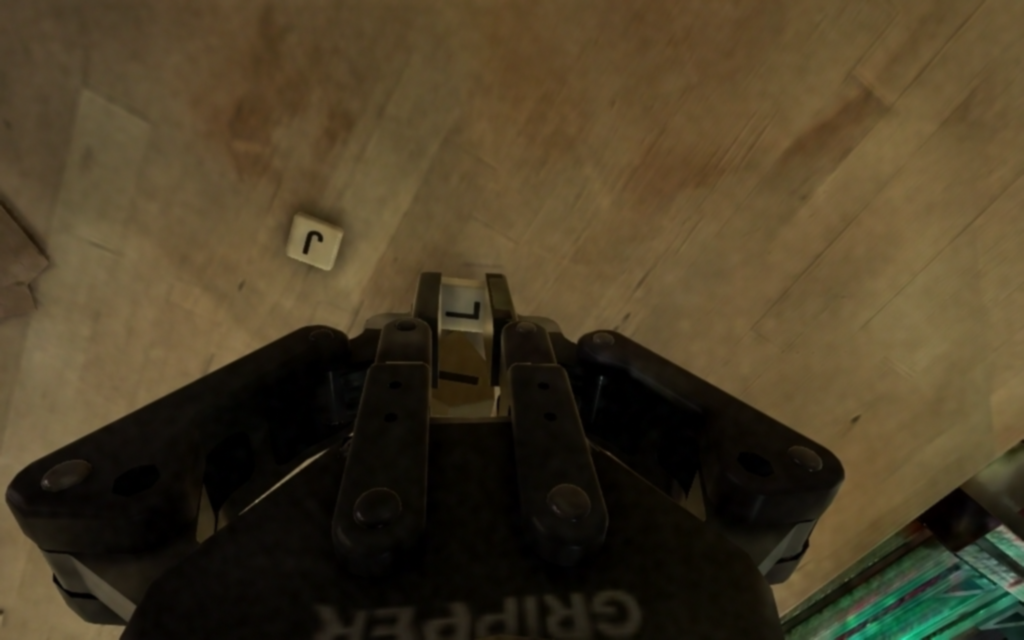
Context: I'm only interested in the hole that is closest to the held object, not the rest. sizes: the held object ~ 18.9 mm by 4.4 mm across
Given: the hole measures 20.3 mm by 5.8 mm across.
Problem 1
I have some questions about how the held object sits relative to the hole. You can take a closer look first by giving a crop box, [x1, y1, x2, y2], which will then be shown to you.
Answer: [350, 250, 520, 420]
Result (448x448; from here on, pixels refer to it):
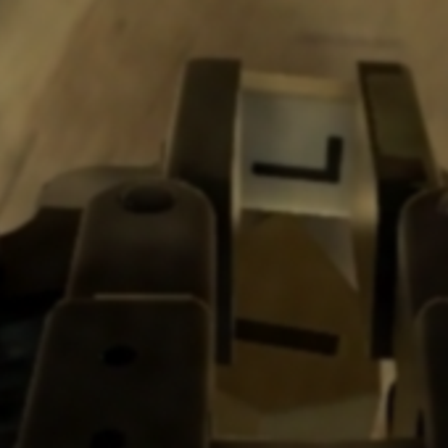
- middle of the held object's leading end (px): (298, 205)
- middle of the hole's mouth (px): (271, 334)
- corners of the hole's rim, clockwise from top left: (203, 311), (340, 335), (339, 357), (199, 333)
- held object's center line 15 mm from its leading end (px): (302, 111)
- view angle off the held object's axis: 53°
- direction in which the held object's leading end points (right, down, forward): [-0.09, 0.80, 0.59]
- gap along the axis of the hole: 0.0240 m
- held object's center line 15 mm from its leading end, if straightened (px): (320, 104)
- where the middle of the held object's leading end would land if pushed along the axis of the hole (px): (267, 352)
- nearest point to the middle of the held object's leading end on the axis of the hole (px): (301, 189)

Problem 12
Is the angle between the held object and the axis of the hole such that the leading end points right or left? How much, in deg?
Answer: right, 8°

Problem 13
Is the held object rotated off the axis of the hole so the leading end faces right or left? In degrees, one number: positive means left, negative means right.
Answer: -8

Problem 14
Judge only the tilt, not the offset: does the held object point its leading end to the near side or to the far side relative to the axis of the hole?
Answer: far side

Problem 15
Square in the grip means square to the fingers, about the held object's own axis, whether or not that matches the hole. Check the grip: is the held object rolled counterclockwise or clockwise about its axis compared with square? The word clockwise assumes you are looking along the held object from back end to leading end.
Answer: clockwise

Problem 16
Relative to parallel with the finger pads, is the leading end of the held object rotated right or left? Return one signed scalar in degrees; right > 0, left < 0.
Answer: 0

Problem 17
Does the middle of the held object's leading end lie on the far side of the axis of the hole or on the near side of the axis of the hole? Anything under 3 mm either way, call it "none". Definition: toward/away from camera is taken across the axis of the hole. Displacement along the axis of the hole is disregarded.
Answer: near side

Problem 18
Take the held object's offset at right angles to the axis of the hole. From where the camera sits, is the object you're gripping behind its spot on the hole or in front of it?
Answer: In front
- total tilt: 13°
